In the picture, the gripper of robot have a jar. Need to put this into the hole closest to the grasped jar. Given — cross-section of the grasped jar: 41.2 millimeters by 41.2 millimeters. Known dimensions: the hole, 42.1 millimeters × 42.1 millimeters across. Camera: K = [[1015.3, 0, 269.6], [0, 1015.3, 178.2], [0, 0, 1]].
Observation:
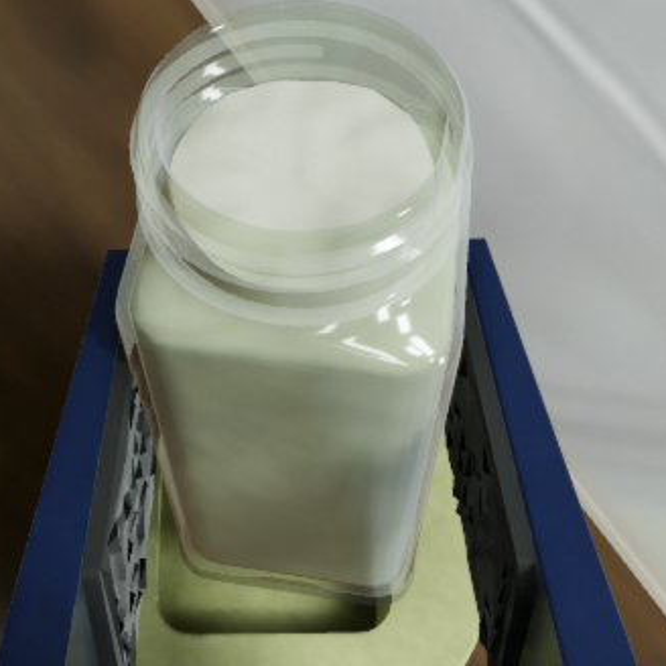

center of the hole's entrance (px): [272, 511]
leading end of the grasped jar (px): [307, 477]
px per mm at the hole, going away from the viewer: 5.4
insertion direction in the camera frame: [-0.08, 0.56, 0.83]
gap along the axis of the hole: 6 mm
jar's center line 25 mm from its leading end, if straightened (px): [323, 429]
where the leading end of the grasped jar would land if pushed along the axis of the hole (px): [303, 487]
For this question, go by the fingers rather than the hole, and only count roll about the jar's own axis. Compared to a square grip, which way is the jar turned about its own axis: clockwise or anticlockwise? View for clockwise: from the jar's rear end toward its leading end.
clockwise
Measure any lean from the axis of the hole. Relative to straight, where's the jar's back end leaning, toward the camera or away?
It's leaning away from the camera.
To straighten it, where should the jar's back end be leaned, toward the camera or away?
It should be leaned toward the camera.
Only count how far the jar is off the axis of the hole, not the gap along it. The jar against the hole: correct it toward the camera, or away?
toward the camera
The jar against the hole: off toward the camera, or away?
away
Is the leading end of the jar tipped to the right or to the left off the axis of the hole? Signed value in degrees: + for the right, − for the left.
8
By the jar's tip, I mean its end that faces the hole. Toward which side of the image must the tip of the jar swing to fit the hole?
Left
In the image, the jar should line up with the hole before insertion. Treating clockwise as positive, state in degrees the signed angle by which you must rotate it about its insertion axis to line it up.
-11°
